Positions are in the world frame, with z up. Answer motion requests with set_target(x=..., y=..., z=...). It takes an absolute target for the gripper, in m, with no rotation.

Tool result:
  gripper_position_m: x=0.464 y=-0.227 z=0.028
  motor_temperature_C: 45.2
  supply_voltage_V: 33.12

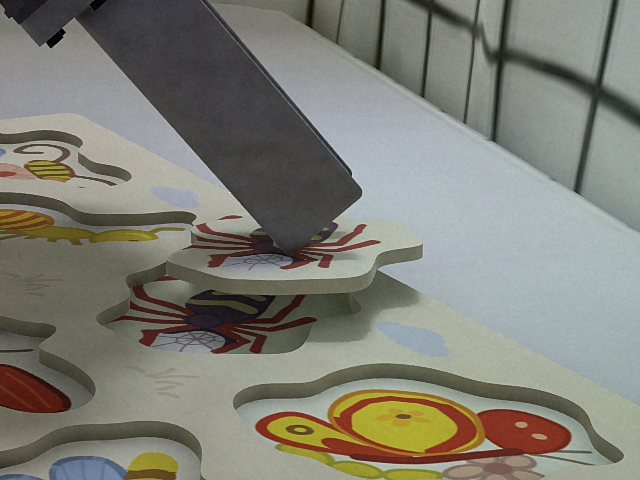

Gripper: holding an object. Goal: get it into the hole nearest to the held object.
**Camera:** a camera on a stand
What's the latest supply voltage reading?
33.12 V
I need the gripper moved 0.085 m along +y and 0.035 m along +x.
set_target(x=0.499, y=-0.142, z=0.028)
